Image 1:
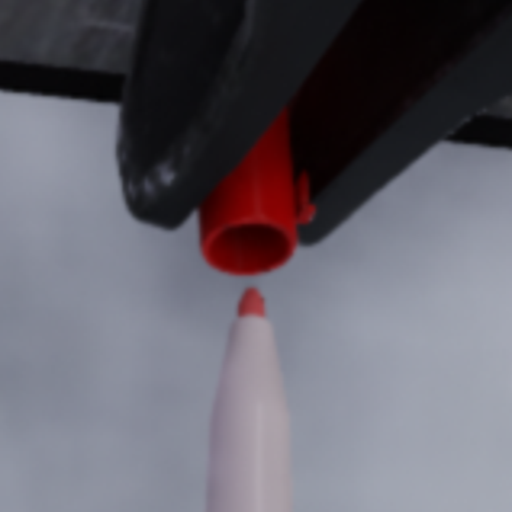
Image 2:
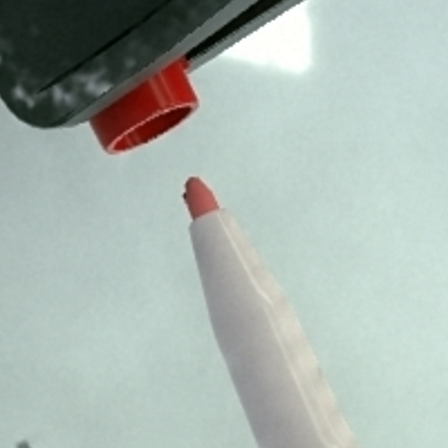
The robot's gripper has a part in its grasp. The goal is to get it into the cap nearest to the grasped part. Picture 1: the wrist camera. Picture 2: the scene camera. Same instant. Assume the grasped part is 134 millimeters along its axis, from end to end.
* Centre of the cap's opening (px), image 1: [249, 248]
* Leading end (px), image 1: [252, 289]
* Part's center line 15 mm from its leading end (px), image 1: [250, 420]
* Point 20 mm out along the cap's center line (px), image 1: [261, 417]
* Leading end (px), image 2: [190, 178]
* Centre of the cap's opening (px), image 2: [152, 128]
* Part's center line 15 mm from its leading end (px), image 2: [251, 318]
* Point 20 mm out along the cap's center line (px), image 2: [244, 309]
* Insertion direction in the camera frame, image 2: [-0.46, -0.89, 0.02]
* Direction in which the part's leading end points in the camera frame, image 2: [-0.39, -0.92, 0.06]
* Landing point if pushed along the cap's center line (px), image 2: [160, 119]
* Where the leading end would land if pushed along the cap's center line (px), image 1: [248, 236]
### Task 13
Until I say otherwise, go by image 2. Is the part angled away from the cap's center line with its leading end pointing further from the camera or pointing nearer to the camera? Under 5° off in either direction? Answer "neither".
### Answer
neither
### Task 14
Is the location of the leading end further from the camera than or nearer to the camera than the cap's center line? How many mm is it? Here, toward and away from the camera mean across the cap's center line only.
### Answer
Nearer, 2.0 mm
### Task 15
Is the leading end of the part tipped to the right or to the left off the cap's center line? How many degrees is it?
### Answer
Right, 3.7°
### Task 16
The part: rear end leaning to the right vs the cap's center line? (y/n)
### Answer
No
